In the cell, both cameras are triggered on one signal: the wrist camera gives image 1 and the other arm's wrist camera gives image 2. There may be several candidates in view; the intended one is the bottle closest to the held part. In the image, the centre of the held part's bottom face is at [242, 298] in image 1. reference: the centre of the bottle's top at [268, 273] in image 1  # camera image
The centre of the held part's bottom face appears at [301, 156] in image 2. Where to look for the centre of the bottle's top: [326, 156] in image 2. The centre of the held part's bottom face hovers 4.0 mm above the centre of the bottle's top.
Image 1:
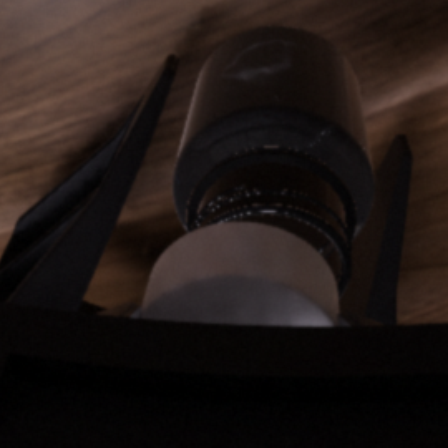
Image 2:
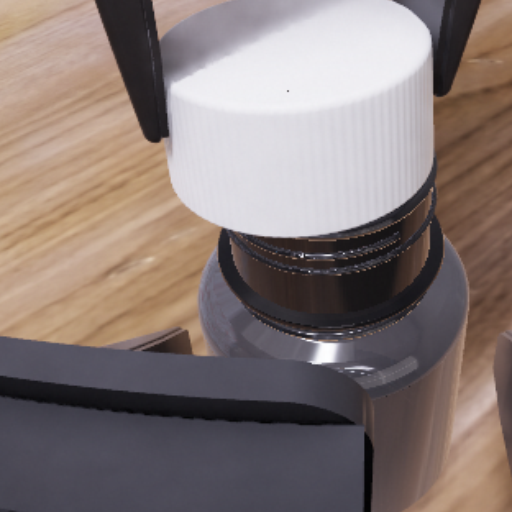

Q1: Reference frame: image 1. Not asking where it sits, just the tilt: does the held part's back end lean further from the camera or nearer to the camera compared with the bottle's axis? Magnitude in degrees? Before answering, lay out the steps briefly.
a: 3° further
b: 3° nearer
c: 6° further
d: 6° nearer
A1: If it were straight, the held part would be seen about 42° from end-on
It's seen about 36° from end-on
Its back end leans 42 - 36 = 6° nearer to the camera, so its leading end points further from the camera
Final answer: d
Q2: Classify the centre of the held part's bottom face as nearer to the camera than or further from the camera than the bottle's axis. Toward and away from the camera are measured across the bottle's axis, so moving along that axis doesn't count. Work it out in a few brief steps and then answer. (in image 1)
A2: Image 1: leading end at [242, 298], bottle at [268, 273]
Image 2: leading end at [301, 156], bottle at [326, 156]
Let g be the gap along the axis, d the offset away from image 1's camera, and s the offset to the right in image 1
s ≈ -4.7 mm
In image 1 it looks 5.5 mm out along the axis: 0.64 g + 0.77 d + 0.02 s = 5.5
In image 2 it looks 0.1 mm out along the axis: 0.78 g - 0.6 d + 0.16 s = 0.1
Solving: g = 4.1 mm, d = 3.9 mm
Final answer: Further
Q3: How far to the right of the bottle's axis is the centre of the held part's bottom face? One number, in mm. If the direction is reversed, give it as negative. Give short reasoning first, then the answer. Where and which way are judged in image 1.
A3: Leading end at [242, 298], bottle at [268, 273]
Gap along the axis ≈ 4.0 mm
Pushed straight on, it lands at [243, 285]
Its miss has a component of 23.6 px to the left
Scale that way ≈ 5.04 px/mm
Offset = 23.6 / 5.04 = 4.7 mm
Final answer: -4.7
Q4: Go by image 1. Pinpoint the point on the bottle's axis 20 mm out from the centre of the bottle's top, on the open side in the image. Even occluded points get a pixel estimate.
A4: [264, 340]
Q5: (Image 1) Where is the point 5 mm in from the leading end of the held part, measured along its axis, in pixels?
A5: [240, 313]
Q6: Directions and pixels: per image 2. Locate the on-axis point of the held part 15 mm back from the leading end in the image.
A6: [292, 62]
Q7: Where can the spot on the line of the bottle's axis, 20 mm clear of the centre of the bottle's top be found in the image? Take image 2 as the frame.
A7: [320, 40]
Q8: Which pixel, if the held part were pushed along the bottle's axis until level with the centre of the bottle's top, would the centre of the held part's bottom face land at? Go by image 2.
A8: [302, 178]
